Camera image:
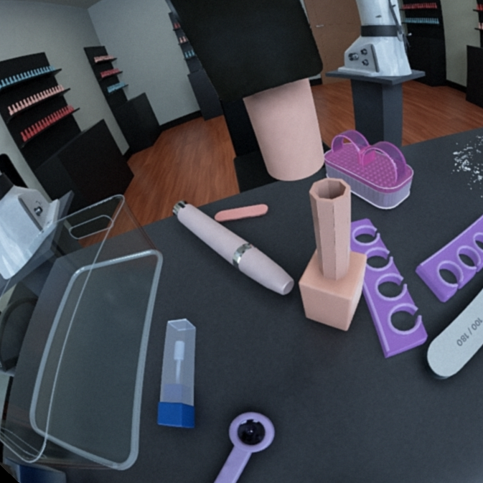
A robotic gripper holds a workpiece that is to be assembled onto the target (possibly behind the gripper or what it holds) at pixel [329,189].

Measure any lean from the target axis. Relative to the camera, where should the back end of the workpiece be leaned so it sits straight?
Away from the camera

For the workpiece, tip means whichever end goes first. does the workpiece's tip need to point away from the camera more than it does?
no

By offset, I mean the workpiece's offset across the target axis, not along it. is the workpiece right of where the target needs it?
no

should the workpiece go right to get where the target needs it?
yes

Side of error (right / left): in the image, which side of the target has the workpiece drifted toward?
Left

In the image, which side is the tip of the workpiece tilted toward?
Right

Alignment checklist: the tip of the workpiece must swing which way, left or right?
left

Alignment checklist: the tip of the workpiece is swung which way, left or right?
right

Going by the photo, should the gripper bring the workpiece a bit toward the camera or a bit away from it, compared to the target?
A bit toward the camera, 0.9 mm.

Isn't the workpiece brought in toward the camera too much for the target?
No

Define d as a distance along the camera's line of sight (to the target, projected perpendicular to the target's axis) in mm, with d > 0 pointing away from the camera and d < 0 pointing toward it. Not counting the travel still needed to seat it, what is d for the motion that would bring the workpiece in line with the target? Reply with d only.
-0.9
